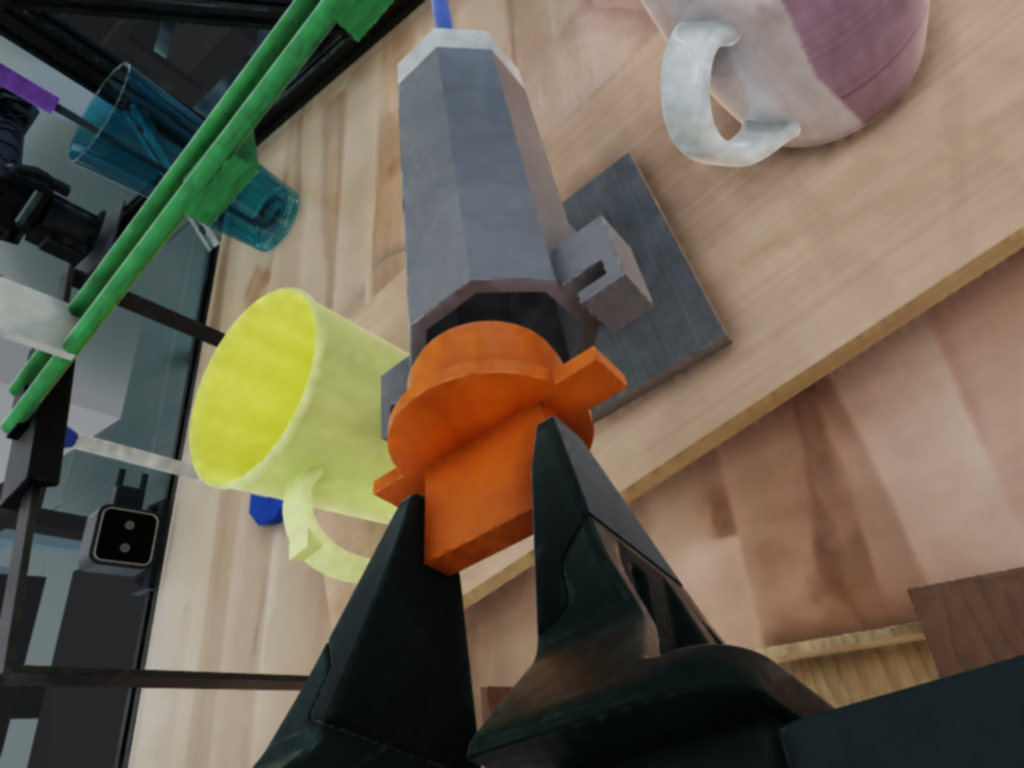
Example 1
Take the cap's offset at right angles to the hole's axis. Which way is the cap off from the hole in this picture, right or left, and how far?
Left, 5.3 mm
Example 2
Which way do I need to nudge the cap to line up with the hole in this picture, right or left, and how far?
Right, 5.3 mm
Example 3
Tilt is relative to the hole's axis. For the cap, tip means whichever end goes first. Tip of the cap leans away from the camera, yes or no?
Yes
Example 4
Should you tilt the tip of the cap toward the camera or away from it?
toward
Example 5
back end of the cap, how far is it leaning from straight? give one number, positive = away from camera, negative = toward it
-2°
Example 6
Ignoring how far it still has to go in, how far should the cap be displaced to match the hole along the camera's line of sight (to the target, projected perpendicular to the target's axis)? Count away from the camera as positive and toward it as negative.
+2.9 mm
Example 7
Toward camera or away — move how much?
2.9 mm away from the camera.
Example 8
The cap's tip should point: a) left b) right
a
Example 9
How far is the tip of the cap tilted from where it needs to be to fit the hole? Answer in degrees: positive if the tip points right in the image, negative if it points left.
+3°
